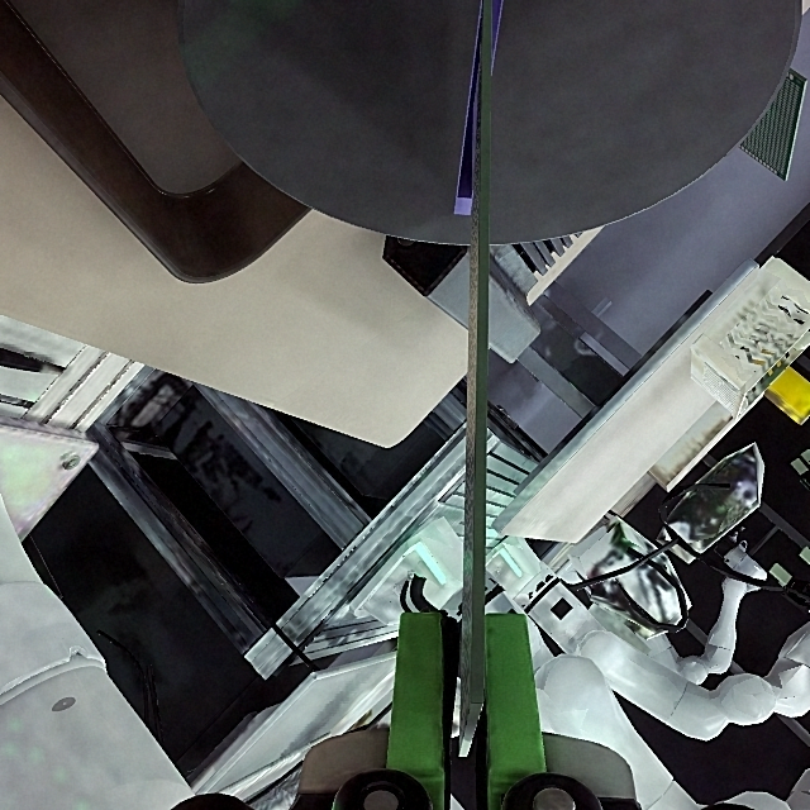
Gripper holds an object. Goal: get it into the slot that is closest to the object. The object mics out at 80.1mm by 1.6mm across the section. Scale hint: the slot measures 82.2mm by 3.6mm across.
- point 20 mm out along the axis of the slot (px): (479, 157)
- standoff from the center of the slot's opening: 11.7 mm

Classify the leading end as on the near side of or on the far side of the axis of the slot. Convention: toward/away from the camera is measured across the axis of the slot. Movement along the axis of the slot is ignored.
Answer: far side
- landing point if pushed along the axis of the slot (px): (480, 92)
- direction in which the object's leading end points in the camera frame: [0.05, -0.91, 0.42]

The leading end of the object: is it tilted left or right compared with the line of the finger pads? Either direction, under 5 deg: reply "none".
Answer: none

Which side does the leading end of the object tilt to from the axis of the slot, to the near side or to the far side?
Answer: far side

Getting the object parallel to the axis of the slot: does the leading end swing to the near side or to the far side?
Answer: near side
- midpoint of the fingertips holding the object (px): (464, 664)

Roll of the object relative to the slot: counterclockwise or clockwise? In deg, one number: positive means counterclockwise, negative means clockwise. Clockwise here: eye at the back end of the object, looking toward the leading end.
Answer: 4

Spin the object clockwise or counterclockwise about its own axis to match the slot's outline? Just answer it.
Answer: clockwise
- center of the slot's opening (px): (480, 81)
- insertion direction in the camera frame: [0.04, -0.92, 0.40]
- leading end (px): (479, 135)
